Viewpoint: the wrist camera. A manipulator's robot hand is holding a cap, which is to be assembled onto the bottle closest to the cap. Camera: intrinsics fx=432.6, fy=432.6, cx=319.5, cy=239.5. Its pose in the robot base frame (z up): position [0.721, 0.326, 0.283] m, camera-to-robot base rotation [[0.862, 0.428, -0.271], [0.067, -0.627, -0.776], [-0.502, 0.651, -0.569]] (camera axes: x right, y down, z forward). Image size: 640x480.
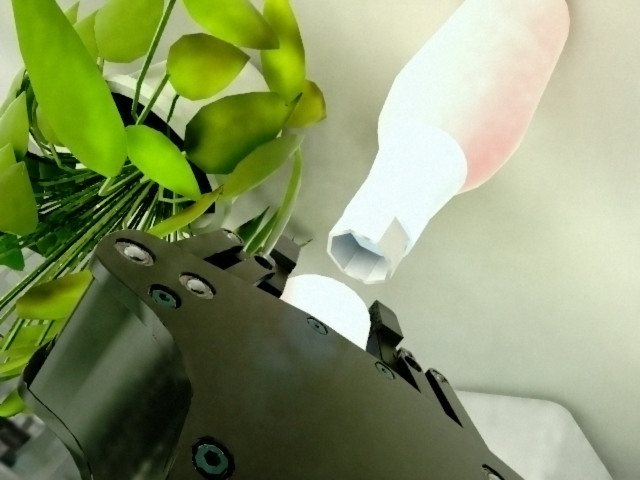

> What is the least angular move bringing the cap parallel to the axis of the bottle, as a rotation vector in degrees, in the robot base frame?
[18, -14, 0]
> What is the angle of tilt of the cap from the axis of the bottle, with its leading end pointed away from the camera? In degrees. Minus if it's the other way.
21
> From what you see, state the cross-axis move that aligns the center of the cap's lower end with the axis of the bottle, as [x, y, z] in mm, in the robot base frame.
[0.1, 0.0, 0.0]
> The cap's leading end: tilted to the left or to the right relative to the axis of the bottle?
Left
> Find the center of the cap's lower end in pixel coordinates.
(318, 317)
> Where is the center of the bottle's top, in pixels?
(358, 258)
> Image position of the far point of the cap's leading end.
(301, 348)
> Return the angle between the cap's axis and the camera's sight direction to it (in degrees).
44°
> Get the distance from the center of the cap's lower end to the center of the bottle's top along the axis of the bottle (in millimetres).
25.3 mm
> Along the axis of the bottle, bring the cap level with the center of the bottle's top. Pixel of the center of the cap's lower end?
(358, 258)
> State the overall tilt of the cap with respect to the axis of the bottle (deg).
23°
